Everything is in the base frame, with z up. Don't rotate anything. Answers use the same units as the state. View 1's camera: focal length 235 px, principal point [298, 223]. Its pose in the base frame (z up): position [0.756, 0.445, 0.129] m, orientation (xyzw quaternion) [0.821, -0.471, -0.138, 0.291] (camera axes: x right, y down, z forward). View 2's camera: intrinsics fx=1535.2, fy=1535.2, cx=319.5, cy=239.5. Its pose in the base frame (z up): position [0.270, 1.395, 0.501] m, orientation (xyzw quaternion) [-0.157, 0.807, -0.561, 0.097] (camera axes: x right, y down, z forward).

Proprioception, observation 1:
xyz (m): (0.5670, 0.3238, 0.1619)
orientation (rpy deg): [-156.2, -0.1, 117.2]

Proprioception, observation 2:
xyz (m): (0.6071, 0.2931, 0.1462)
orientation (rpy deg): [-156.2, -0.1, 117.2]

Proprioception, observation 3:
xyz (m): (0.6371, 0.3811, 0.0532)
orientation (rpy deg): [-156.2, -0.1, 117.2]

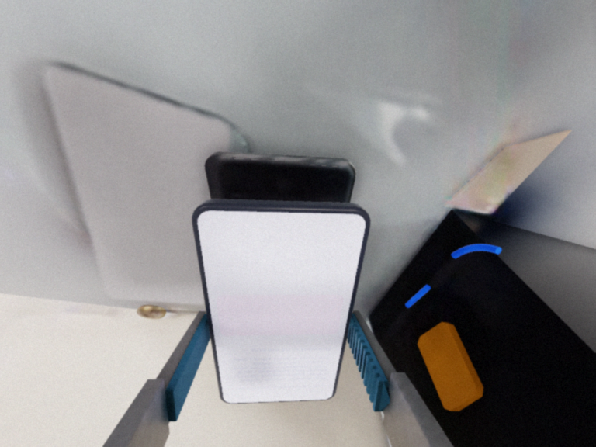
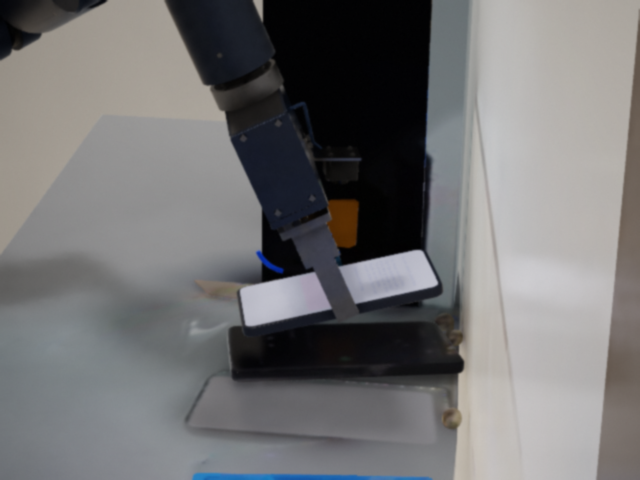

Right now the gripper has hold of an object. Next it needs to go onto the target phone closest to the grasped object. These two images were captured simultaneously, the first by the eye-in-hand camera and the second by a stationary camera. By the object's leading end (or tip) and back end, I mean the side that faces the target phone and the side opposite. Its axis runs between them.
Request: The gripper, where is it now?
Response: (0.6371, 0.3811, 0.0532)
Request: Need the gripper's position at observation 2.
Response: (0.6071, 0.2931, 0.1462)
